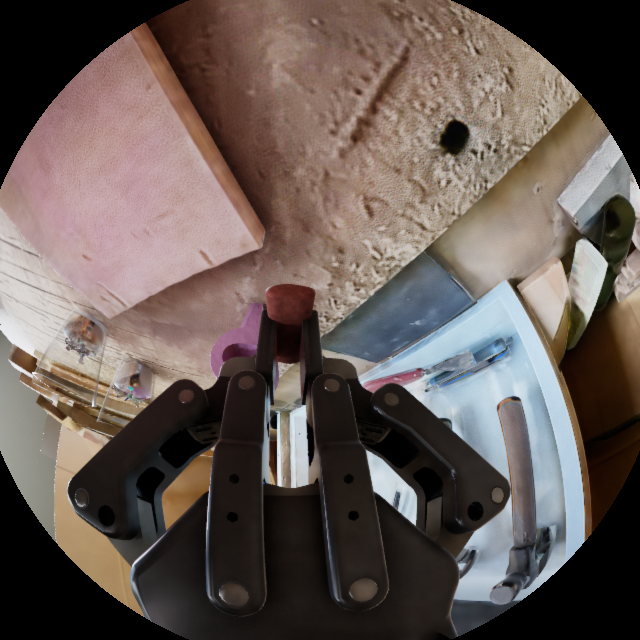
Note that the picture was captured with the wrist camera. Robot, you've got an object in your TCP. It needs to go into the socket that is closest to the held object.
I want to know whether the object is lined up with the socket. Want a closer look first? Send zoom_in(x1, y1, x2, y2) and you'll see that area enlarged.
zoom_in(120, 190, 360, 430)
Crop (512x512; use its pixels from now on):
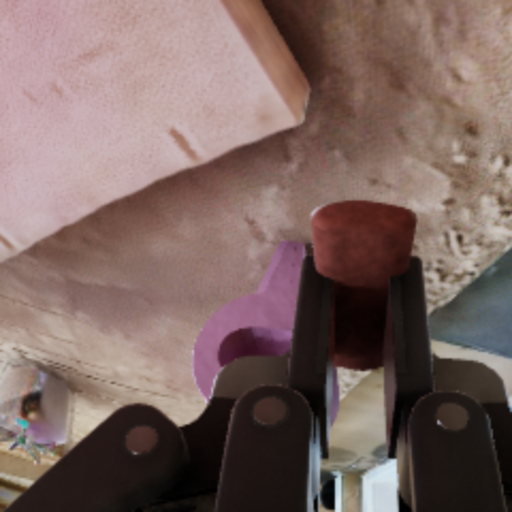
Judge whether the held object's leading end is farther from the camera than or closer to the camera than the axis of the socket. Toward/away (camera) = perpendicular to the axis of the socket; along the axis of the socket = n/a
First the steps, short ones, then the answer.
Leading end at (358, 353), socket at (261, 352)
Gap along the axis ≈ 9.1 mm
Pushed straight in, it lands at (359, 370)
Its miss has a component of 36.2 px closer to the camera
Scale that way ≈ 3.47 px/mm
Offset = 36.2 / 3.47 = 10.4 mm
Answer: closer
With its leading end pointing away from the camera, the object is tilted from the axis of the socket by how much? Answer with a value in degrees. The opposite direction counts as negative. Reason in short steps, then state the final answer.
If it were straight, the object would be seen about 28° from end-on
It's seen about 40° from end-on
Its back end leans 40 - 28 = 12° farther from the camera, so its leading end points closer to the camera
Answer: -12
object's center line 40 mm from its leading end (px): (364, 213)
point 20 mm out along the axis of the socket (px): (246, 311)
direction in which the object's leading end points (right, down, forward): [-0.12, 0.75, 0.65]
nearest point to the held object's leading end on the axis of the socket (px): (255, 335)
